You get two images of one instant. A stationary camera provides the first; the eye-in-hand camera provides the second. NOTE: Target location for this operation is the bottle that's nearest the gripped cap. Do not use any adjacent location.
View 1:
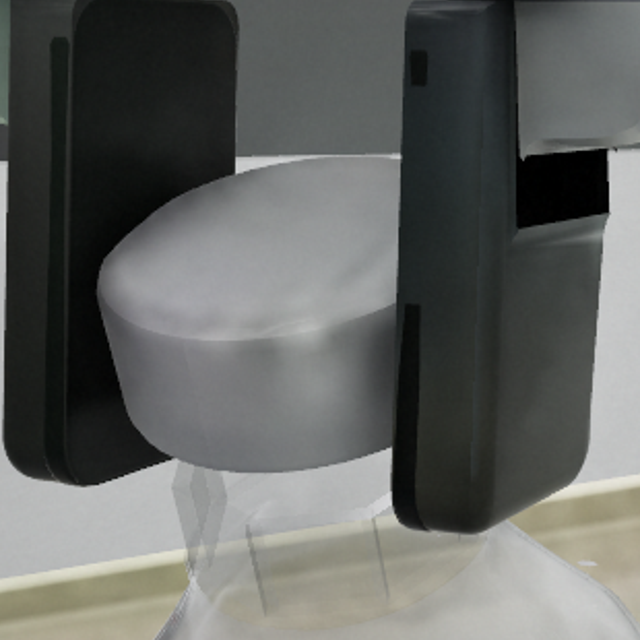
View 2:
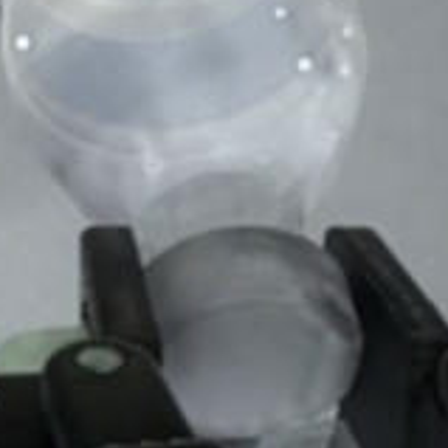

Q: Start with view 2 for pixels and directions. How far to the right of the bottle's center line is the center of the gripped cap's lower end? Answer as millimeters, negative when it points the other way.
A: 0
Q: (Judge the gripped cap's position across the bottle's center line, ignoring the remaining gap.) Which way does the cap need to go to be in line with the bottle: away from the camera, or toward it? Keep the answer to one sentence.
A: It needs to go away from the camera.
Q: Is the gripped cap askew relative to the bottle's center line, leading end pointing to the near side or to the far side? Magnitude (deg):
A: far side, 0.7 deg
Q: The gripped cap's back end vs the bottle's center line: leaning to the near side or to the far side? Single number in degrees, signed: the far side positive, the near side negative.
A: -0.7
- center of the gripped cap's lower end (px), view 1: (318, 368)
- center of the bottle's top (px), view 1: (324, 436)
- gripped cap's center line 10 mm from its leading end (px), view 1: (295, 258)
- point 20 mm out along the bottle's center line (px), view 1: (280, 216)
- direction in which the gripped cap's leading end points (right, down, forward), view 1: [0.09, 0.89, 0.44]
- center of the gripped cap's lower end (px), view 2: (234, 299)
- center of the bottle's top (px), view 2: (230, 280)
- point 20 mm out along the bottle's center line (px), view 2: (256, 401)
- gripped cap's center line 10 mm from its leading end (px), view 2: (245, 359)
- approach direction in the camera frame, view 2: [-0.05, -0.64, 0.76]
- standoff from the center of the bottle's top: 5 mm
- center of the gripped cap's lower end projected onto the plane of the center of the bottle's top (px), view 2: (228, 270)
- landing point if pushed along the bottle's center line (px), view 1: (329, 422)
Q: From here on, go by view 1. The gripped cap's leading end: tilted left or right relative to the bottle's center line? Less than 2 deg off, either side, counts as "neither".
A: neither
